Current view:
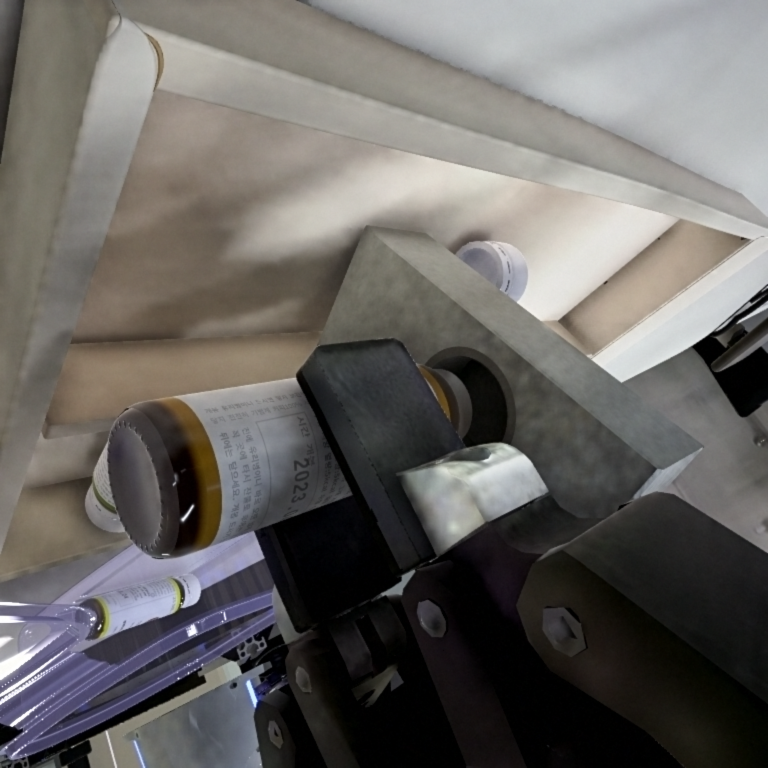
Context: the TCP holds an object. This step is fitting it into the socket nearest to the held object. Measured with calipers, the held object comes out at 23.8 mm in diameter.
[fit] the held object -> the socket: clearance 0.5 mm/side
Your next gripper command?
Move the object 0.0016 m toward the bottom of the picture and 0.0046 m nearer to the camera. Then slide it straight in.
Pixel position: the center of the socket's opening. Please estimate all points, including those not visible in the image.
(460, 410)
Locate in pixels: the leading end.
(440, 407)
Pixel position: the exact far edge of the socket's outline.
(420, 418)
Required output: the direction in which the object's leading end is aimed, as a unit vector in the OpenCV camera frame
[0.70, -0.13, 0.70]
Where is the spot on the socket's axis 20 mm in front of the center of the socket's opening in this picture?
(400, 423)
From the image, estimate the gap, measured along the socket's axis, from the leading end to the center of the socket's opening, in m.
0.0011 m
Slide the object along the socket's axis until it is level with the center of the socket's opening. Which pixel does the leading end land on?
(443, 406)
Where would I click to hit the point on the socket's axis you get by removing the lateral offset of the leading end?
(457, 410)
